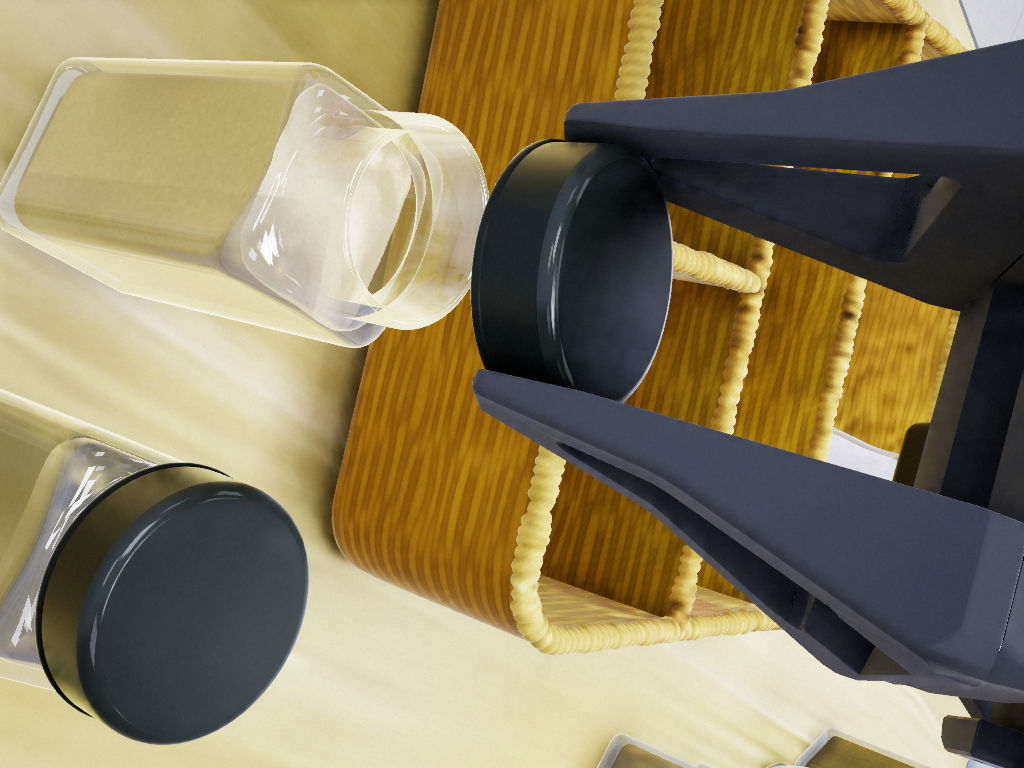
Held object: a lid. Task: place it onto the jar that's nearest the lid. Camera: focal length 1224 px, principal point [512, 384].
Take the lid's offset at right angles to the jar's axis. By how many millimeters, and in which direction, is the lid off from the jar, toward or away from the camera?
2.6 mm away from the camera
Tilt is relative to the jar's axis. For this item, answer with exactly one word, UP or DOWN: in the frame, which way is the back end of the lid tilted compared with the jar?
UP
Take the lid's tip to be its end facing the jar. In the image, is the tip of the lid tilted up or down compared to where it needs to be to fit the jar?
down
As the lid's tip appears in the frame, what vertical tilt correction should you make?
Tip tilted up
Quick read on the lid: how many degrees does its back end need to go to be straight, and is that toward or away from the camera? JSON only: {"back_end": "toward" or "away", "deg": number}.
{"back_end": "toward", "deg": 8}
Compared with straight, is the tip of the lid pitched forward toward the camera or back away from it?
The tip is pitched forward toward the camera.
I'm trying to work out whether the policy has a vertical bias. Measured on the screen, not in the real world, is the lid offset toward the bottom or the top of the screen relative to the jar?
Bottom
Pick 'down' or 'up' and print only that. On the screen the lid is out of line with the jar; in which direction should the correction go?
up
